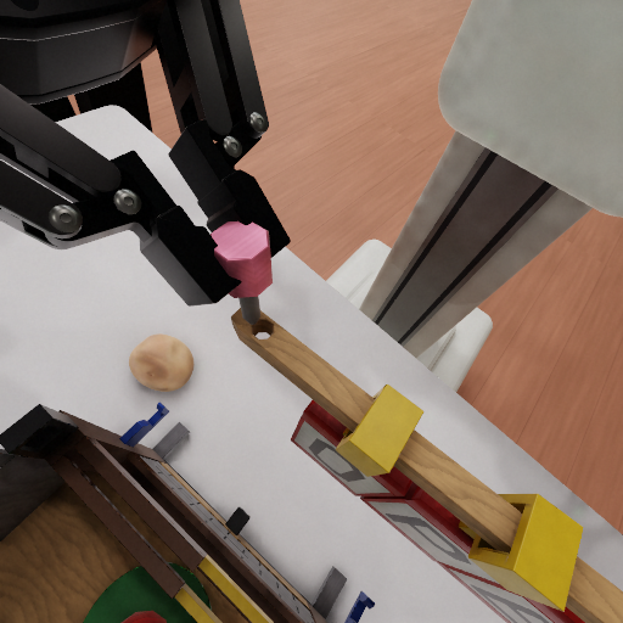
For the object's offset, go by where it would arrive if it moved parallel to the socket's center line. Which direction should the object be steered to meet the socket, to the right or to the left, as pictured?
It should be steered to the right.
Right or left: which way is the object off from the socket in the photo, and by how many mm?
Left, 2.9 mm
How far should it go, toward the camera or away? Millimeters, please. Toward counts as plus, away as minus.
+1.3 mm
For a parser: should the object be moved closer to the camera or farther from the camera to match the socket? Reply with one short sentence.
It should be moved closer to the camera.
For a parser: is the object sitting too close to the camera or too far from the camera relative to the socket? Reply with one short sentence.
It is too far from the camera.
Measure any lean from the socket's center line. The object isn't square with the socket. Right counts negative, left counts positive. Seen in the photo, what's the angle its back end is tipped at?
5°
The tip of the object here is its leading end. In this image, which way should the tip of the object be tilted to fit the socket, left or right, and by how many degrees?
Left, 5 degrees
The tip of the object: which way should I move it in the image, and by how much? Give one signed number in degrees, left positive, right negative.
5°
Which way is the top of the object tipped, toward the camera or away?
away
